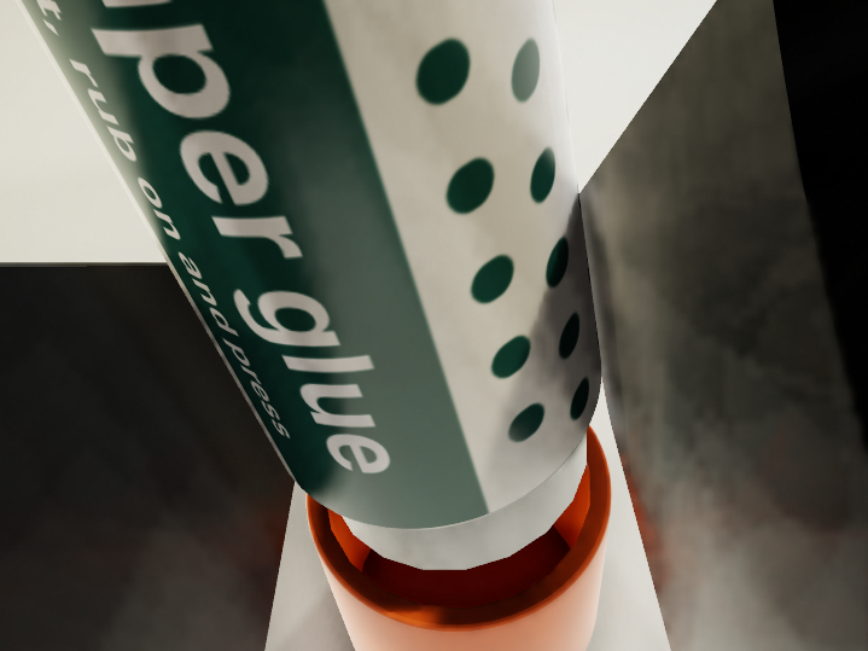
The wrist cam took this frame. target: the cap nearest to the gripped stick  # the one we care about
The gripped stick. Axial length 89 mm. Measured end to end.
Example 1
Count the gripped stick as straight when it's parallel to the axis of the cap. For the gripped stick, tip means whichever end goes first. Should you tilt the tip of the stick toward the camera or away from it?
away

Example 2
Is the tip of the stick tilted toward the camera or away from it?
toward

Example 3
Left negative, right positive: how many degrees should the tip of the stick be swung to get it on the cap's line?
-7°

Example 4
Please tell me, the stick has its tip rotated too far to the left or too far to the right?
Too far to the right.
